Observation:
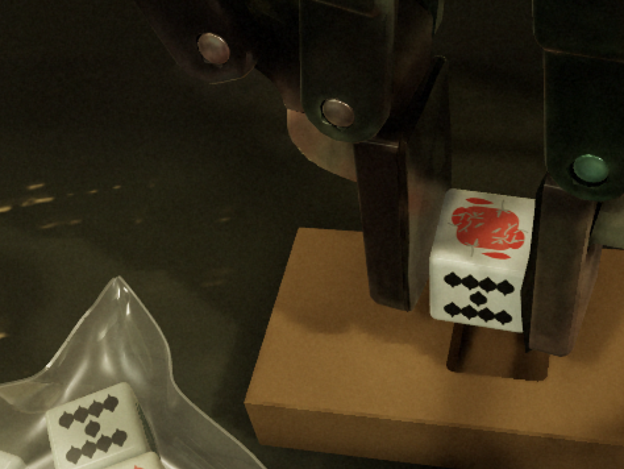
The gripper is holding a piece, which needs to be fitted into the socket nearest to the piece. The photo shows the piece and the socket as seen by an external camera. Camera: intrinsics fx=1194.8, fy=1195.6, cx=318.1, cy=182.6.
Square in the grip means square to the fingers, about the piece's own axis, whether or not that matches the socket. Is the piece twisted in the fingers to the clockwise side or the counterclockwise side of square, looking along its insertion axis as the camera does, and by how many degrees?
the counterclockwise side, 10 degrees
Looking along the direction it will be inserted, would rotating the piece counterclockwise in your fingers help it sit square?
No
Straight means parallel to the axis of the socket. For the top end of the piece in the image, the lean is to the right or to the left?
right
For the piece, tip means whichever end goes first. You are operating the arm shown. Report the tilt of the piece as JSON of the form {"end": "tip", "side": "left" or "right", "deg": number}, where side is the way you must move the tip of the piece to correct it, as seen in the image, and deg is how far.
{"end": "tip", "side": "right", "deg": 5}
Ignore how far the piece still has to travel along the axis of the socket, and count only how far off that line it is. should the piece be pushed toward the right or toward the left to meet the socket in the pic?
toward the right
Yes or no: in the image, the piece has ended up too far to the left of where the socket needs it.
Yes
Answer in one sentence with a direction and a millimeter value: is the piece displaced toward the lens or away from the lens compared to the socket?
It is displaced 1.6 mm toward the lens.
